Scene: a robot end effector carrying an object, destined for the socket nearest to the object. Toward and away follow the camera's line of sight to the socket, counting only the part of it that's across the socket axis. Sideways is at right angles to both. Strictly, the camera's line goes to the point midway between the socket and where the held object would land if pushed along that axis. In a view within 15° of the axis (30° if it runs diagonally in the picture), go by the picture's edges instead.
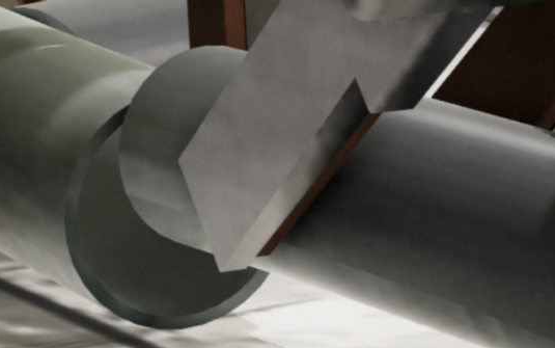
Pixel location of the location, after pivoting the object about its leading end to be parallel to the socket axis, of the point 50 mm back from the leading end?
[356, 217]
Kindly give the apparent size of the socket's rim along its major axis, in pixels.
220 px
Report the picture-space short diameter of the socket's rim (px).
197 px
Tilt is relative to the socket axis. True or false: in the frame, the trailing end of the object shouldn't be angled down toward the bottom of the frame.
False
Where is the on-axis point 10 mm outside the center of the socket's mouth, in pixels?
[205, 223]
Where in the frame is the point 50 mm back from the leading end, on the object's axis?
[405, 209]
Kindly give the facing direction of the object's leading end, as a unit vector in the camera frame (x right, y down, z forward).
[-0.51, -0.21, 0.83]
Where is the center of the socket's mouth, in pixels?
[178, 209]
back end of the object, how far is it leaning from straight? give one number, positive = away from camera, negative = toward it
+7°
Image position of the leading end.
[207, 145]
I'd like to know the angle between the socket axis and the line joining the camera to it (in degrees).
24°
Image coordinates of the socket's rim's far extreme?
[267, 253]
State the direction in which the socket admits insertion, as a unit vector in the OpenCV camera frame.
[-0.39, -0.23, 0.89]
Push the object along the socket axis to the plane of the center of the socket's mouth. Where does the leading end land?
[199, 141]
